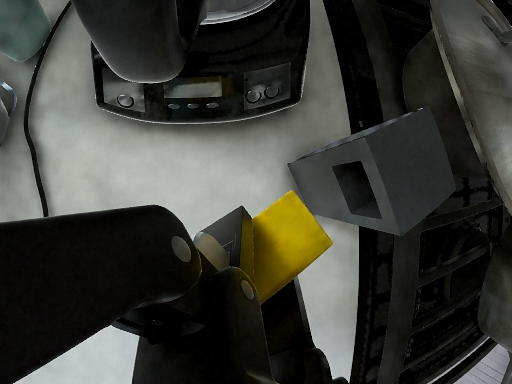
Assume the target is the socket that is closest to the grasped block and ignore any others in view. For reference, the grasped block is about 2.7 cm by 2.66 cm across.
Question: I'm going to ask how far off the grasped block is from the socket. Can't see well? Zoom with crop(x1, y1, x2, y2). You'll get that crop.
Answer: crop(240, 110, 440, 310)
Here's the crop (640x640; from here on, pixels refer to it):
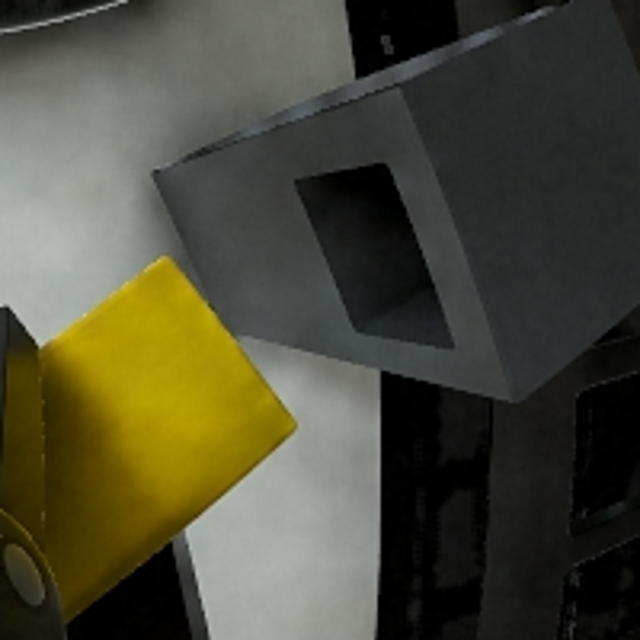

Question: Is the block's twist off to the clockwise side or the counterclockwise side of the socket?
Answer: counterclockwise

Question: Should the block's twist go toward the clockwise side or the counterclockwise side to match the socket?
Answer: clockwise

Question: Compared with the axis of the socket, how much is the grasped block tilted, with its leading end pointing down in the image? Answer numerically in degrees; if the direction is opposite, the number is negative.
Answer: -11

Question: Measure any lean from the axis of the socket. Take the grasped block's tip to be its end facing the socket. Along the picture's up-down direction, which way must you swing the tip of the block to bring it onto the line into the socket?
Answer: Downward

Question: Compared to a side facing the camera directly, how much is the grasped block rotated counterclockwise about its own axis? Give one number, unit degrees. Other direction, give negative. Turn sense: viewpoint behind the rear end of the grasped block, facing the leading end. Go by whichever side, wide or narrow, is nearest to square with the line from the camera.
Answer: -5

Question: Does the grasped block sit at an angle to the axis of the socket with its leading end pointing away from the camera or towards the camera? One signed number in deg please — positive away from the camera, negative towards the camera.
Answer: 5

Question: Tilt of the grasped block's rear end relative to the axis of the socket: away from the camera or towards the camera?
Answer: towards

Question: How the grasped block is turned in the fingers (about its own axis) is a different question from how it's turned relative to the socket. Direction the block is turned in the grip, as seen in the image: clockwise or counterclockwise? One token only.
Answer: counterclockwise

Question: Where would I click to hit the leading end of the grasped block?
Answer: (203, 355)

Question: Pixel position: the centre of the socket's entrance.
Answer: (369, 258)

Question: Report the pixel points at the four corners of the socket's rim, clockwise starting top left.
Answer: (292, 180), (386, 161), (456, 351), (354, 332)

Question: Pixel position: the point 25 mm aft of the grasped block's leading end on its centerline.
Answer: (56, 472)

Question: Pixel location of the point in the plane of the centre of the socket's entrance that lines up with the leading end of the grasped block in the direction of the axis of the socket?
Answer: (371, 261)

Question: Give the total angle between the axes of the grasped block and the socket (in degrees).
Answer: 12 degrees

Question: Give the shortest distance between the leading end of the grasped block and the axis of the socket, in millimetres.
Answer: 0.5 mm
